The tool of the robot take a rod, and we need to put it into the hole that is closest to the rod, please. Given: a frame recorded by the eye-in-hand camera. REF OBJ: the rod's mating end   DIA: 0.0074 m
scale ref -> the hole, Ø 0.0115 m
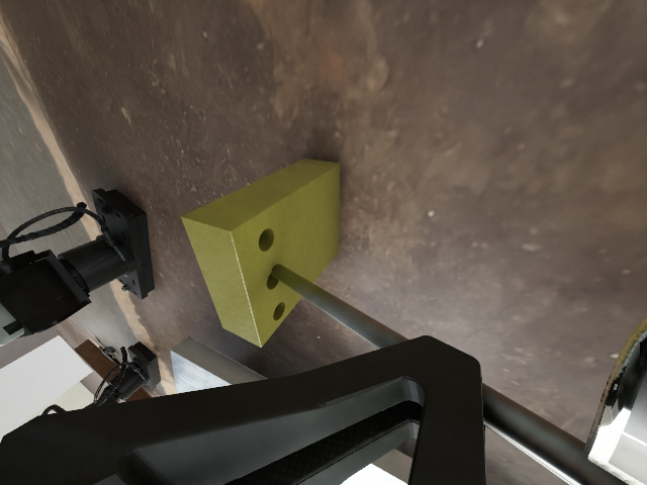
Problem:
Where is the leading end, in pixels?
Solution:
(276, 270)
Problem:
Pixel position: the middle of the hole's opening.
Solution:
(273, 279)
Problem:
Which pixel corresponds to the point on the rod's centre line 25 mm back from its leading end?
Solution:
(301, 285)
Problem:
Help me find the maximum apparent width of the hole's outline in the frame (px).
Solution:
22
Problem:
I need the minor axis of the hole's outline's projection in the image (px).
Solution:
11
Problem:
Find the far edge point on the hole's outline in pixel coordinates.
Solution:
(278, 281)
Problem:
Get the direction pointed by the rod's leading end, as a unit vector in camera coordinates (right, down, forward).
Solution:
[-0.59, -0.20, 0.78]
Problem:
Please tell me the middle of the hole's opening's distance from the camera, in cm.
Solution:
13.9 cm
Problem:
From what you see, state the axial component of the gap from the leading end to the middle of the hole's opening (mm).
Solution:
1.5
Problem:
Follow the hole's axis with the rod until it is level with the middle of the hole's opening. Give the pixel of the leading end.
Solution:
(274, 269)
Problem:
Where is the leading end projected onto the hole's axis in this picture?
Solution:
(275, 280)
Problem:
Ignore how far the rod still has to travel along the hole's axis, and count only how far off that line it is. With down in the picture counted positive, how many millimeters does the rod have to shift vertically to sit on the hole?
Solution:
5.2 mm
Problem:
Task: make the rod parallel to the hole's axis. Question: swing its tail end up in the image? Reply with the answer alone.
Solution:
yes
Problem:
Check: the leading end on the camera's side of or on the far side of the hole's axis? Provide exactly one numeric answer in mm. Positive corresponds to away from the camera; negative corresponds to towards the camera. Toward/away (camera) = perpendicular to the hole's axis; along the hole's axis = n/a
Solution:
-2.7
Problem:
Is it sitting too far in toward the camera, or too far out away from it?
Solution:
Too far in toward the camera
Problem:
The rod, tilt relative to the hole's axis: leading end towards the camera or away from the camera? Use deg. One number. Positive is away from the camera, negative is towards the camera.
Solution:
27
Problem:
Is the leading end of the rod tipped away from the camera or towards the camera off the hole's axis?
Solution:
away
